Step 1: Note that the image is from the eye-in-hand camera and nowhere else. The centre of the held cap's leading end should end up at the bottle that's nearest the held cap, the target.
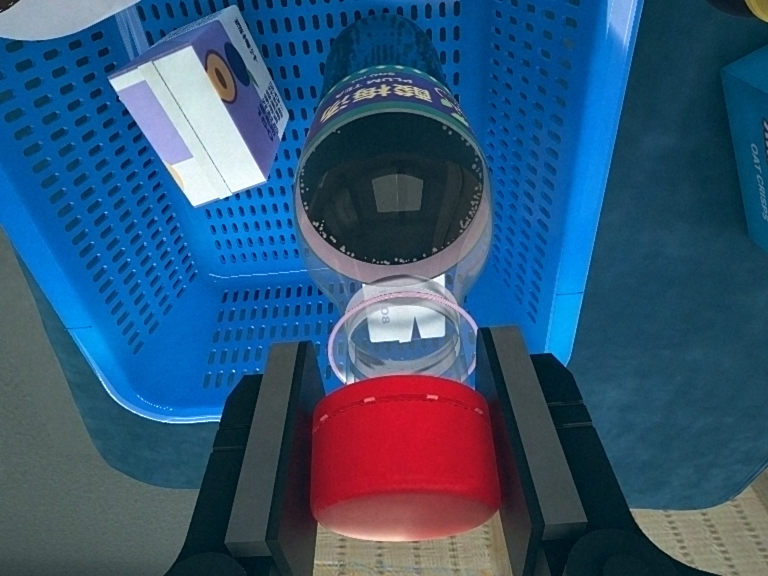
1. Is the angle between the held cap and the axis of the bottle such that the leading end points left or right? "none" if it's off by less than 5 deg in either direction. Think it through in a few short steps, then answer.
Leading end at [400, 417]
10 mm back along its center line: [403, 474]
If it were straight, that would be at [404, 468]
The difference has a component of 0.8 px left
At about 6.16 px/mm, that's 0.8 / 6.16 = 0.1 mm
Its back end leans asin(0.1 / 10) = 1° that way, so its leading end points right
=> none
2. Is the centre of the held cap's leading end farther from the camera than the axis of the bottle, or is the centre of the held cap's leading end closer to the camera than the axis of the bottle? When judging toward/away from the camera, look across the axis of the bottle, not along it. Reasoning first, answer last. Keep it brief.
Leading end at [400, 417], bottle at [409, 415]
Gap along the axis ≈ 4.8 mm
Pushed straight on, it lands at [399, 395]
Its miss has a component of 19.9 px closer to the camera
Scale that way ≈ 3.43 px/mm
Offset = 19.9 / 3.43 = 5.8 mm
=> Closer
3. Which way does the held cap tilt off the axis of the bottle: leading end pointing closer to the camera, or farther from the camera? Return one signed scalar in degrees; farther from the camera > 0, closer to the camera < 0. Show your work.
If it were straight, the held cap would be seen about 52° from end-on
It's seen about 65° from end-on
Its back end leans 65 - 52 = 13° farther from the camera, so its leading end points closer to the camera
=> -13
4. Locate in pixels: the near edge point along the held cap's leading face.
[396, 374]
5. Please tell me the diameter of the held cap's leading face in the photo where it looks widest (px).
174 px
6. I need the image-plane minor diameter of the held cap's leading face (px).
76 px
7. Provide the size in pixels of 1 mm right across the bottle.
5.2
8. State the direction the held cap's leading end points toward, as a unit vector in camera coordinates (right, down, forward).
[-0.03, -0.78, 0.63]
